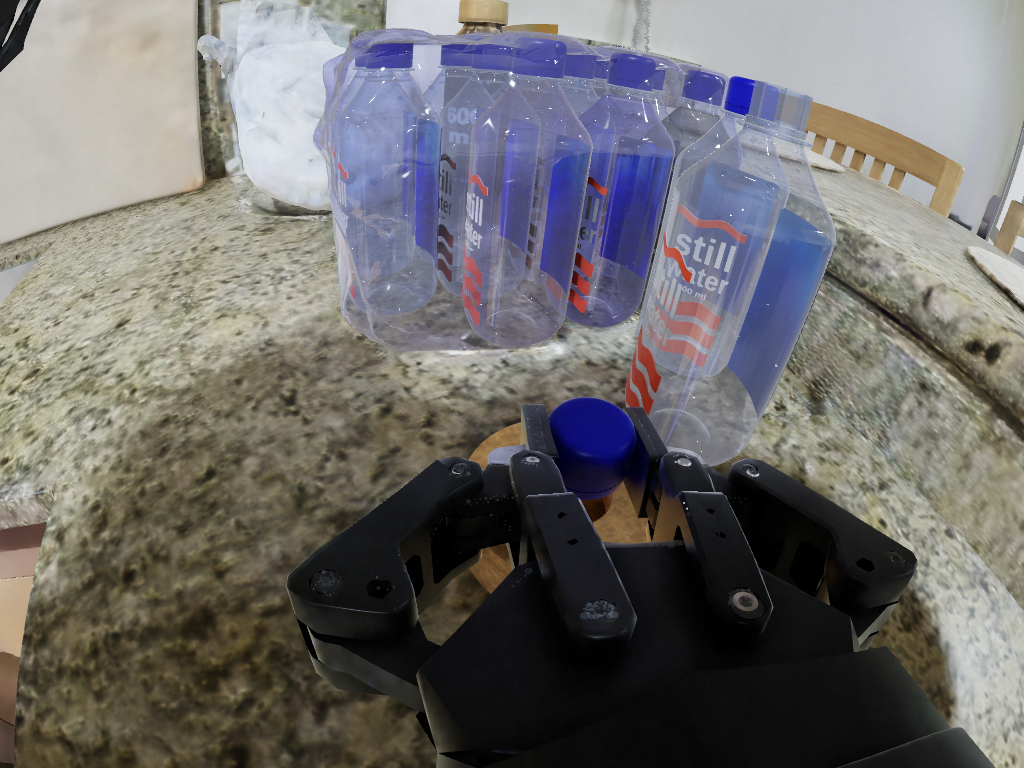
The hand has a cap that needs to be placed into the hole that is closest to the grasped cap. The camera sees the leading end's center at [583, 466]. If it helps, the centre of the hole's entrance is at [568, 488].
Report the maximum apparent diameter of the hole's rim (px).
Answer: 91 px

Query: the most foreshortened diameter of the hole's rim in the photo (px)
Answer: 68 px

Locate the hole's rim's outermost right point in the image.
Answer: [612, 500]

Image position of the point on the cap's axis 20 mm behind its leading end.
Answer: [593, 424]

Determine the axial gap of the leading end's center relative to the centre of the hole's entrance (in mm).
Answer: 18.2 mm

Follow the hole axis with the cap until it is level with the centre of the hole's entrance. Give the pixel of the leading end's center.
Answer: [573, 499]

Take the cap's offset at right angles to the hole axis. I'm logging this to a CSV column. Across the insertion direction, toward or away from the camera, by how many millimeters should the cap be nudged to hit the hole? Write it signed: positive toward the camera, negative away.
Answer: -4.4

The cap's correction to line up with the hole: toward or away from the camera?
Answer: Away

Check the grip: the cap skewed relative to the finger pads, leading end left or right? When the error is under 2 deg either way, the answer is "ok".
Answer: ok

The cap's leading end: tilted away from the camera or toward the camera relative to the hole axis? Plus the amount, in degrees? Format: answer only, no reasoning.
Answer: Away, 3 deg

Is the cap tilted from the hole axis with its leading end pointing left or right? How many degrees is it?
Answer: Right, 1 deg
